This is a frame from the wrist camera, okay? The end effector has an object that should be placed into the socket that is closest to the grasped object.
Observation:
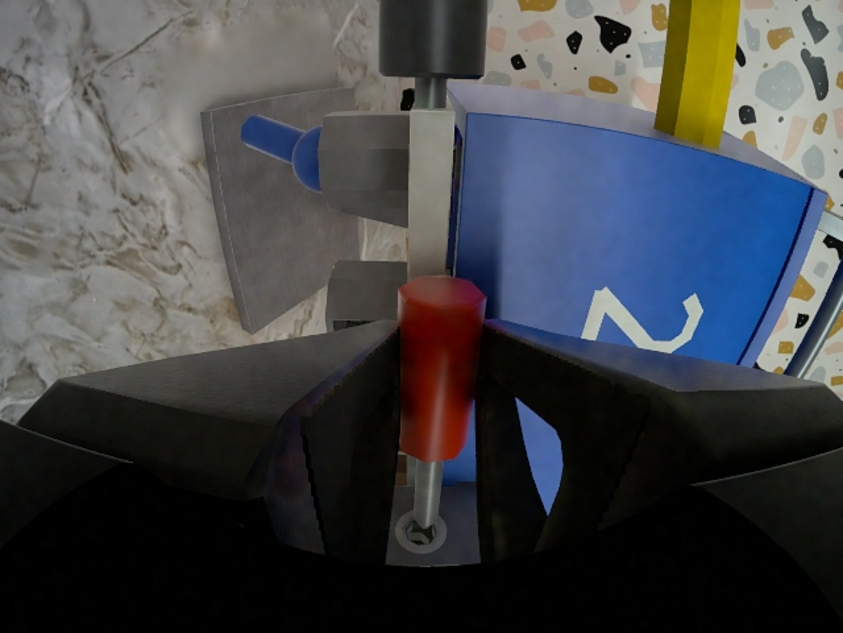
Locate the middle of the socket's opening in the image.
[421, 530]
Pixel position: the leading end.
[425, 525]
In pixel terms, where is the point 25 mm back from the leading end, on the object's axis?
[429, 471]
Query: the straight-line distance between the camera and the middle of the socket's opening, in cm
13.2 cm
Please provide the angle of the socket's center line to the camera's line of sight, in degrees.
25
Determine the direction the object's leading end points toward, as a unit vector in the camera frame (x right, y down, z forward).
[-0.04, 0.90, 0.44]
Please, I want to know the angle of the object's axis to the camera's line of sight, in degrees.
35
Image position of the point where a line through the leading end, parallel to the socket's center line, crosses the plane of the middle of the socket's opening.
[424, 531]
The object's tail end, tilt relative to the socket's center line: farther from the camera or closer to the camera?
farther
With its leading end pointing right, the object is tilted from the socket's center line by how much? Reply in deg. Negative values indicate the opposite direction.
0
